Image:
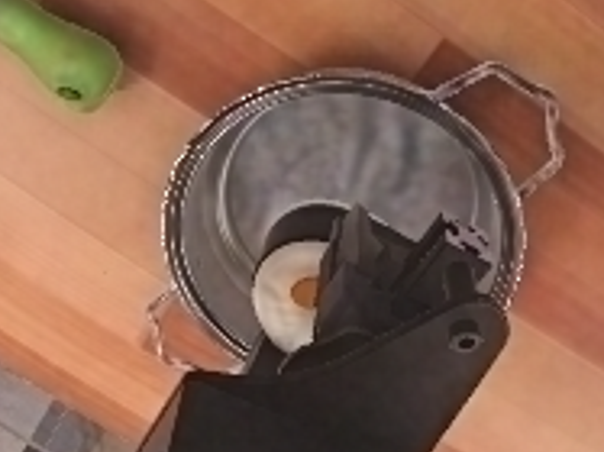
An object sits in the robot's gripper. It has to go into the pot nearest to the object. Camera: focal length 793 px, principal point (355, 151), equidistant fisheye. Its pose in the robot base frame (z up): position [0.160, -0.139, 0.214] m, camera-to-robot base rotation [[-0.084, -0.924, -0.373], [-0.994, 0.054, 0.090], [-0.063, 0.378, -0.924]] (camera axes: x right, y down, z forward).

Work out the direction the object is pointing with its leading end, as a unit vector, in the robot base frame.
[0.01, 0.00, -1.00]
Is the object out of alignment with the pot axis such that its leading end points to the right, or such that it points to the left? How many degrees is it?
0°
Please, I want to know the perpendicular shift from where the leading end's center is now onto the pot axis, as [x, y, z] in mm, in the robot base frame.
[0.0, -0.7, 0.0]
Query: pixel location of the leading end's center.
(336, 256)
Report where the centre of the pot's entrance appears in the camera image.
(339, 252)
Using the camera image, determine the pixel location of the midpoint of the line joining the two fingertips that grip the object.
(337, 285)
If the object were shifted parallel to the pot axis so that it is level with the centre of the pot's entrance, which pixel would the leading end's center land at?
(337, 252)
